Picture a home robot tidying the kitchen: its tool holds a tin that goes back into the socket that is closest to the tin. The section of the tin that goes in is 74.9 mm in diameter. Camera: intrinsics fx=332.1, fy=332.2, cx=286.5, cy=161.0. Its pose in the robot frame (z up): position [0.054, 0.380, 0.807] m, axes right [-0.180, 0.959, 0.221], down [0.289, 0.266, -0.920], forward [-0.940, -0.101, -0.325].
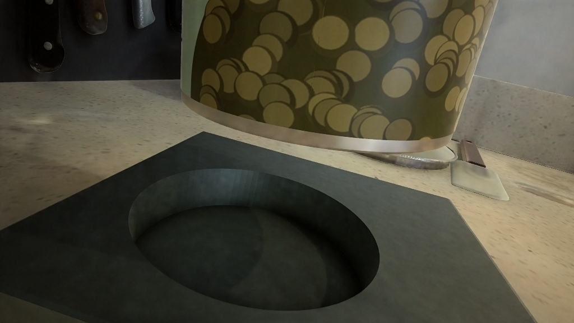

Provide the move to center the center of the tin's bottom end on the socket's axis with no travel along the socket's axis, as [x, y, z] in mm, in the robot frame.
[5.4, -7.5, 0.0]
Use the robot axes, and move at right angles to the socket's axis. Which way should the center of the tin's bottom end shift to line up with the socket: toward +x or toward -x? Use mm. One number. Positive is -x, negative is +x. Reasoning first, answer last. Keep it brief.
Move to the right ≈ -8.0 mm, along [-0.11, 0.99, 0.00]
Move further from the camera ≈ -4.6 mm, along [-0.99, -0.11, 0.00]
x: -8.0 × -0.11 + -4.6 × -0.99 = 5.4 mm
So: -5.4
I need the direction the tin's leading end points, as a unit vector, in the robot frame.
[-0.05, 0.08, -1.00]
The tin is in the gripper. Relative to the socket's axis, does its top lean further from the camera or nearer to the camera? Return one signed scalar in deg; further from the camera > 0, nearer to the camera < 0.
-2
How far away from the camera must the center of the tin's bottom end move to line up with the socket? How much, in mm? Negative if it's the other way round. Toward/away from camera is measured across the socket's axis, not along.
-4.6
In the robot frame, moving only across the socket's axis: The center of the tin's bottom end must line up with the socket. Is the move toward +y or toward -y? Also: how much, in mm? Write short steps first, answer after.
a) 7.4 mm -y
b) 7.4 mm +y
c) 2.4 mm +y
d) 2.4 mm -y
Move to the right ≈ -8.0 mm, along [-0.11, 0.99, 0.00]
Move further from the camera ≈ -4.6 mm, along [-0.99, -0.11, 0.00]
y: -8.0 × 0.99 + -4.6 × -0.11 = -7.4 mm
So: a
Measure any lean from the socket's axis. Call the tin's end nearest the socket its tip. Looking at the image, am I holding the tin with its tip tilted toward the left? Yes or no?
No
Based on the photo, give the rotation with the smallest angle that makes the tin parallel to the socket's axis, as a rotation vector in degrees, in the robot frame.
[-5, -3, 0]
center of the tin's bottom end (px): [314, 108]
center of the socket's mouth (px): [261, 217]
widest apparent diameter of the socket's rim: 255 px
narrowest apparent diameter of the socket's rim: 134 px
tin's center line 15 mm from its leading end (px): [323, 55]
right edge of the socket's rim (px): [377, 245]
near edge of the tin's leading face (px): [313, 148]
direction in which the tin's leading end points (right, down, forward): [-0.13, 0.92, 0.36]
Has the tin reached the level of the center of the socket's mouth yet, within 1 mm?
no
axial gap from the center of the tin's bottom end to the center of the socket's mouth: 36.6 mm
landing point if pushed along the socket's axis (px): [286, 216]
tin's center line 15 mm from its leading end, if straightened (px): [327, 55]
